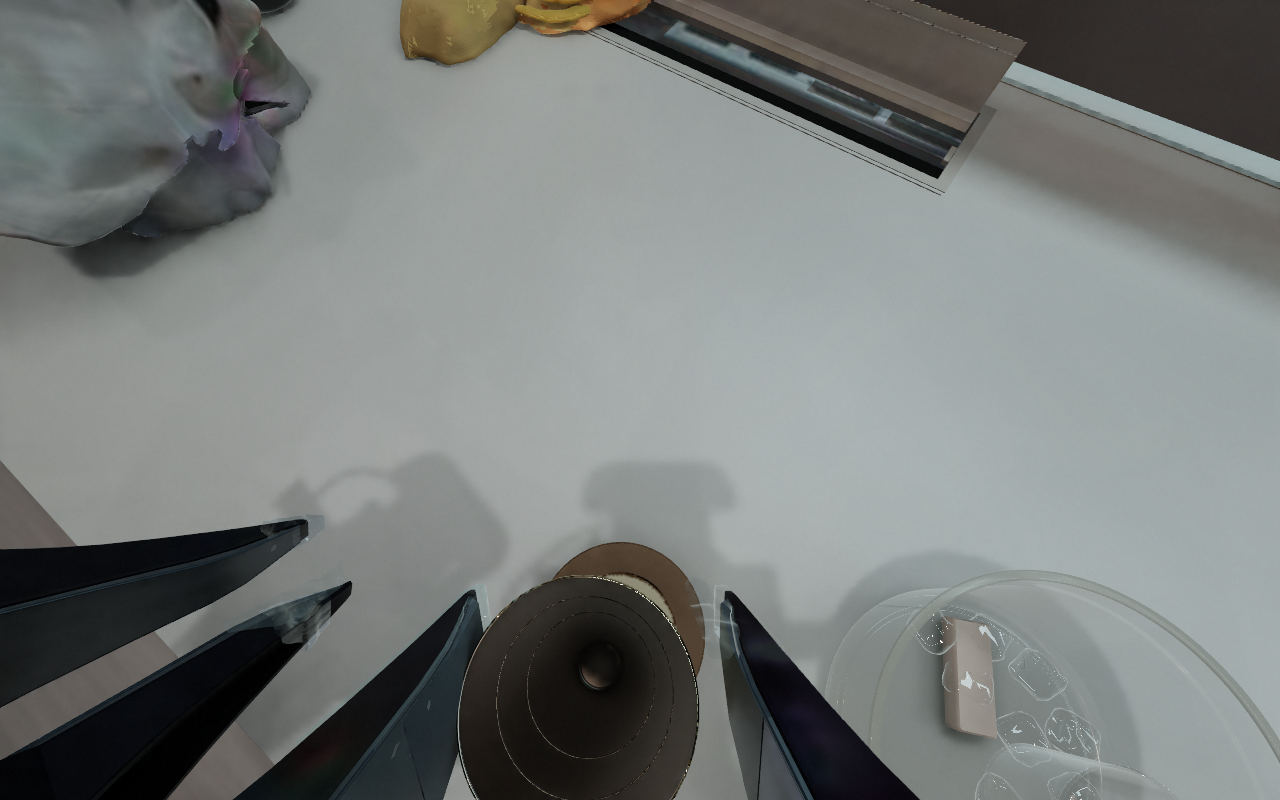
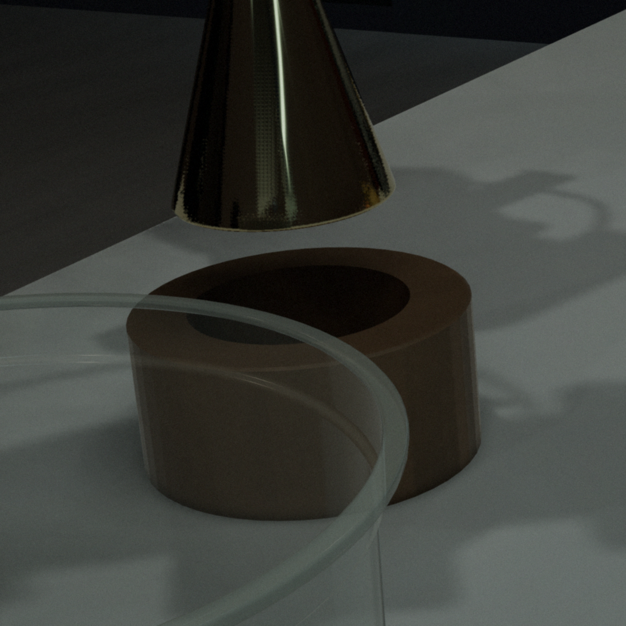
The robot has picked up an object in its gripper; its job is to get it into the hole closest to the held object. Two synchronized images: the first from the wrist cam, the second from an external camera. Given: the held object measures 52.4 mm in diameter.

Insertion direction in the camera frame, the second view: [0.09, 0.93, 0.35]
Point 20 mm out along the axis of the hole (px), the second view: (289, 222)
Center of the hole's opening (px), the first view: (619, 631)
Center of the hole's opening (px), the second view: (298, 303)
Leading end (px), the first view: (616, 638)
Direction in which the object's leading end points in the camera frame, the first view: [0.01, 0.37, 0.93]
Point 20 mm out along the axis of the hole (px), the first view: (616, 634)
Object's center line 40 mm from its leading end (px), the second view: (266, 26)
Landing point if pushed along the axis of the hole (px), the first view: (619, 632)

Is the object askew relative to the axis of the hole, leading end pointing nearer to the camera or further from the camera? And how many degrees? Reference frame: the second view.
Further, 1°

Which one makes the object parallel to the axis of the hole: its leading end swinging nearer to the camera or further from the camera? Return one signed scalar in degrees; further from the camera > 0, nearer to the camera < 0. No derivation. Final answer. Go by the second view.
-1
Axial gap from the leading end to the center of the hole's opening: 27 mm
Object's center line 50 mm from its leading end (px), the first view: (607, 653)
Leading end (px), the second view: (283, 195)
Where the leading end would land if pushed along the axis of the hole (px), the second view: (294, 303)

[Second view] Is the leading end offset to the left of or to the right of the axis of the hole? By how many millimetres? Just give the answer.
Left, 1 mm

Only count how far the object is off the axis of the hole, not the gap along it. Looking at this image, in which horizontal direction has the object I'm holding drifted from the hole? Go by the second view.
To the left.

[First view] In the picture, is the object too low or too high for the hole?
It's too low in the picture.

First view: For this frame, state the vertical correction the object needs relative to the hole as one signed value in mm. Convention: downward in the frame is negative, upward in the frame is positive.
+1 mm
